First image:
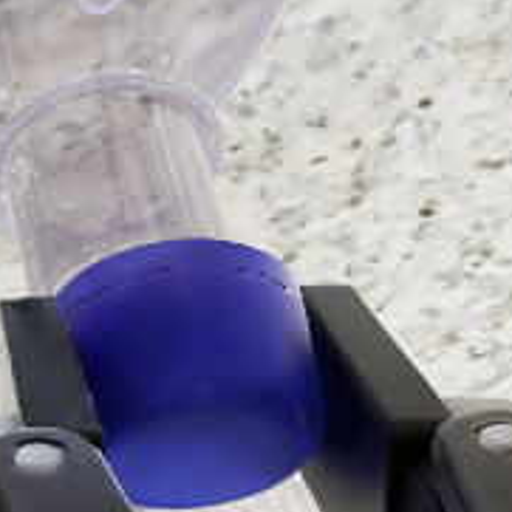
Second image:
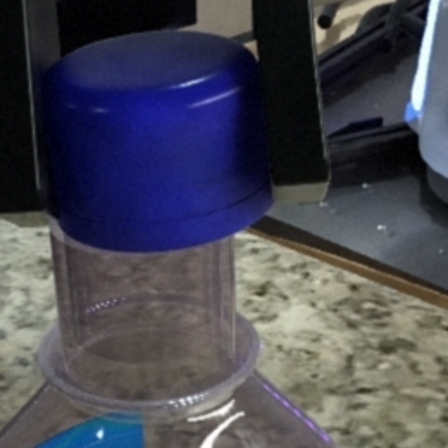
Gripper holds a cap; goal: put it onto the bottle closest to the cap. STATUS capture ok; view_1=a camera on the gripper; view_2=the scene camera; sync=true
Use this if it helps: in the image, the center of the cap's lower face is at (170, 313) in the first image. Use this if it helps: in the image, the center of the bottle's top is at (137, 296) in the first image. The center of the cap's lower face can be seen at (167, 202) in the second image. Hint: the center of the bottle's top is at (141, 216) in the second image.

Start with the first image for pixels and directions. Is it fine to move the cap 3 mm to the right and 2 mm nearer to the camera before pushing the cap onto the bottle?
Not yet. That move goes the wrong way. Swing the cap's back end 5 degrees to the right, pivoting on its leading end. Move the cap 3 mm to the left and 2 mm nearer to the camera. Then guide it straight on.
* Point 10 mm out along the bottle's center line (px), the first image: (156, 365)
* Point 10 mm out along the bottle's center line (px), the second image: (137, 146)
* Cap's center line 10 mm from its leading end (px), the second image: (157, 132)
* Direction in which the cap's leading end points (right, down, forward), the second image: [0.08, 0.85, 0.52]
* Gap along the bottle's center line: 2 mm
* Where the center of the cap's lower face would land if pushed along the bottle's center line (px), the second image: (168, 218)
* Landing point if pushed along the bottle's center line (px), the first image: (166, 297)
